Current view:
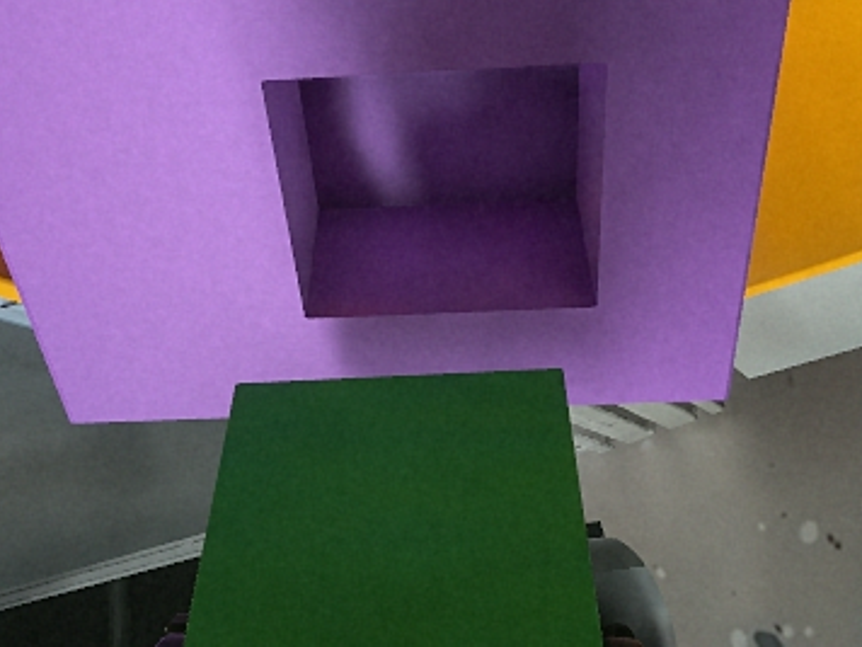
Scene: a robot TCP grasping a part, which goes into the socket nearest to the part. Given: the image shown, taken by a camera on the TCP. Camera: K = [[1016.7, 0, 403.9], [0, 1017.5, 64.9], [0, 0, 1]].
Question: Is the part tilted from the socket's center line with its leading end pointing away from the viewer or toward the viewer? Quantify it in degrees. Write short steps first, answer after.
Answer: Leading end at (411, 478)
10 mm back along its center line: (410, 570)
If it were straight, that would be at (410, 571)
The difference has a component of 1.4 px toward the viewer
At about 5.8 px/mm, that's 1.4 / 5.8 = 0.2 mm
Its rear end leans asin(0.2 / 10) = 1° that way, so its leading end points away from the viewer
Answer: Away, 1 degree
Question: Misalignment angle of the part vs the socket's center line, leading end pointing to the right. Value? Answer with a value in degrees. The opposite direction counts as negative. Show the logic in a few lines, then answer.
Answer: Leading end at (411, 478)
10 mm back along its center line: (410, 570)
If it were straight, that would be at (410, 571)
The difference has a component of 0.3 px to the left
At about 10.43 px/mm, that's 0.3 / 10.43 = 0.0 mm
Its rear end leans asin(0.0 / 10) = 0° that way
Answer: 0
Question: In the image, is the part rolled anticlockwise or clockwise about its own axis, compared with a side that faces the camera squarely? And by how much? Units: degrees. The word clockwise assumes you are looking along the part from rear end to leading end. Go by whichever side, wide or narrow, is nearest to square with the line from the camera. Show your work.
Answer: Across its leading end, its midline runs from (261, 484) to (564, 471)
Square to the camera, that would run from (259, 475) to (563, 481)
So it's rolled about 6° anticlockwise
Answer: Anticlockwise, 6 degrees
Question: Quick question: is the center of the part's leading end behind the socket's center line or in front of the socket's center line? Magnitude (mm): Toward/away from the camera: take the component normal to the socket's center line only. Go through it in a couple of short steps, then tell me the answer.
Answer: Leading end at (411, 478), socket at (441, 202)
Gap along the axis ≈ 18.2 mm
Pushed straight in, it lands at (412, 341)
Its miss has a component of 138.4 px away from the viewer
Scale that way ≈ 6.35 px/mm
Offset = 138.4 / 6.35 = 21.8 mm
Answer: Behind, 21.8 mm
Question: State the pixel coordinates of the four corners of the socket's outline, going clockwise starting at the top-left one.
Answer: (260, 80), (607, 62), (597, 307), (304, 319)
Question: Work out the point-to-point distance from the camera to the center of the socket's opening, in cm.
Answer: 11.0 cm
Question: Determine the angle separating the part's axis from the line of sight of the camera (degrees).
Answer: 55 degrees
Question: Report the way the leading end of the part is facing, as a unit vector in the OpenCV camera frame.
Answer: [0.02, -0.54, 0.84]
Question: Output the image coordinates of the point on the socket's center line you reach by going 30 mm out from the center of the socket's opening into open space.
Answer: (447, 445)
